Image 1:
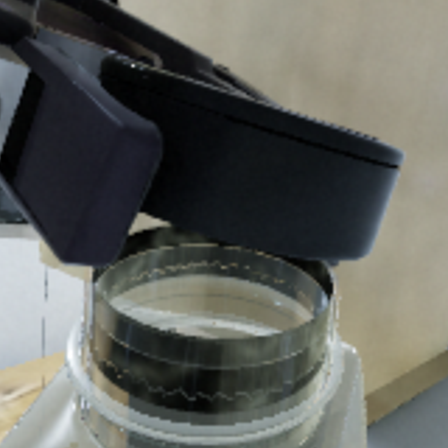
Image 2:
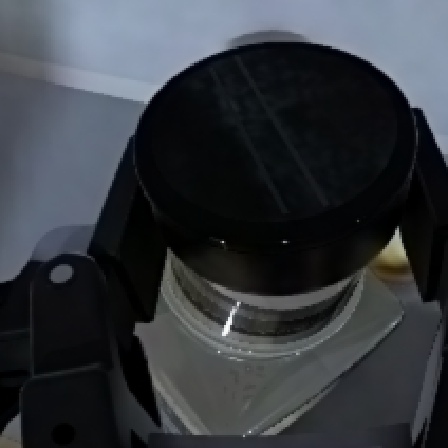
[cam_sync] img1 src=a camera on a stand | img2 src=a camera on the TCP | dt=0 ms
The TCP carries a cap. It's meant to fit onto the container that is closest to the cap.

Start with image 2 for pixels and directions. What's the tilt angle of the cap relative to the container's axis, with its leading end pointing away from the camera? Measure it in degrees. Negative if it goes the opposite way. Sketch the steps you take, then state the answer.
Leading end at [278, 184]
10 mm back along its center line: [276, 153]
If it were straight, that would be at [288, 153]
The difference has a component of 2.3 px nearer to the camera
At about 3.54 px/mm, that's 2.3 / 3.54 = 0.6 mm
Its top leans asin(0.6 / 10) = 3° that way, so its leading end points further from the camera
=> 3
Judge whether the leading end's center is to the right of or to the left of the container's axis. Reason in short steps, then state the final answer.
Leading end at [278, 184], container at [273, 222]
Gap along the axis ≈ 13.6 mm
Pushed straight on, it lands at [267, 219]
Its miss has a component of 6.0 px to the left
Scale that way ≈ 4.24 px/mm
Offset = 6.0 / 4.24 = 1.4 mm
=> Left
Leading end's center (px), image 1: [231, 205]
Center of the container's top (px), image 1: [217, 269]
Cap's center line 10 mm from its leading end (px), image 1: [246, 153]
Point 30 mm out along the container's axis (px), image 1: [232, 117]
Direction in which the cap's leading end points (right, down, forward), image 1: [-0.30, 0.93, 0.20]
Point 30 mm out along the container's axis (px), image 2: [301, 134]
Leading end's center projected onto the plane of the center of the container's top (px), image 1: [225, 269]
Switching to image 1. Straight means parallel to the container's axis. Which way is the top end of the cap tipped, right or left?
It's tipped right.
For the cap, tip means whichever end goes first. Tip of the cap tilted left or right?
Left
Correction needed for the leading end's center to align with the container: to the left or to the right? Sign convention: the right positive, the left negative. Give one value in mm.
-1.4
